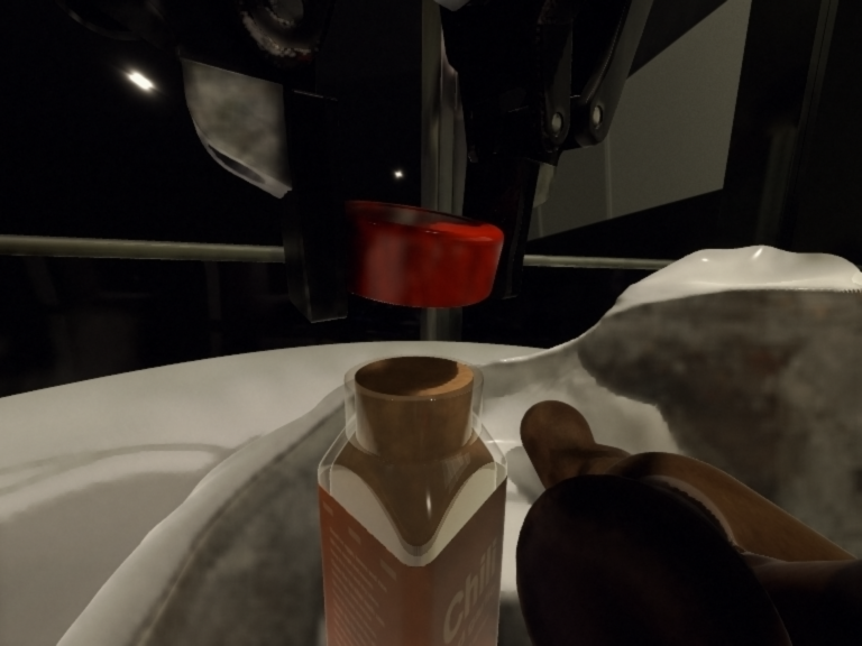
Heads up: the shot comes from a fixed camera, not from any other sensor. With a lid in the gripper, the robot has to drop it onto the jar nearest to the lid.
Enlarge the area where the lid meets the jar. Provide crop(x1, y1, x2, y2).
crop(250, 170, 520, 440)
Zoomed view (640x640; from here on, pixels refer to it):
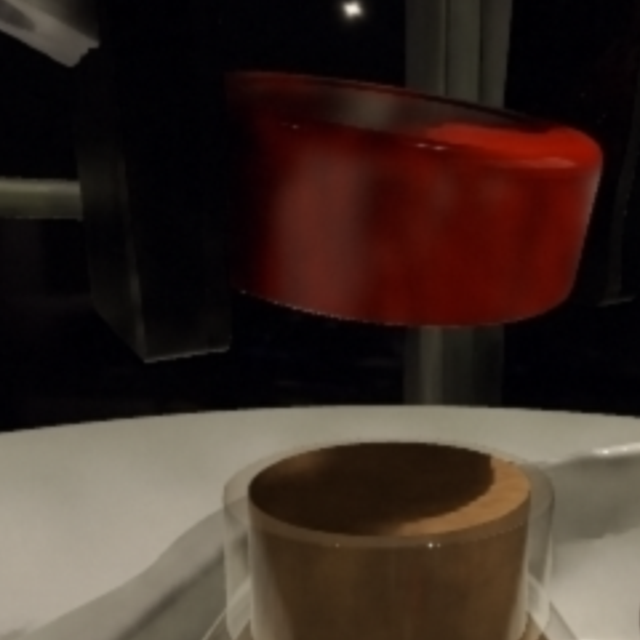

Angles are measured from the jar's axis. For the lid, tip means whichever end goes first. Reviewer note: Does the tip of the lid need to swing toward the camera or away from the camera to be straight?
The tip needs to swing 17° toward the camera.

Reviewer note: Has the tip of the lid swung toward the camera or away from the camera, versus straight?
The tip has swung 17° away from the camera.

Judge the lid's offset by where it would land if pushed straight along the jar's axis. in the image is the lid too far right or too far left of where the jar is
too far left
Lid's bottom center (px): (379, 246)
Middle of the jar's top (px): (391, 478)
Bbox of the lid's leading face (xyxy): [171, 194, 571, 328]
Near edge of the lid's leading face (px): (367, 324)
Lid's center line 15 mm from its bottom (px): (397, 107)
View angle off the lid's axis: 73°
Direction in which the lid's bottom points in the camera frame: [-0.15, 0.89, 0.44]
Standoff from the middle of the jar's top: 26.8 mm
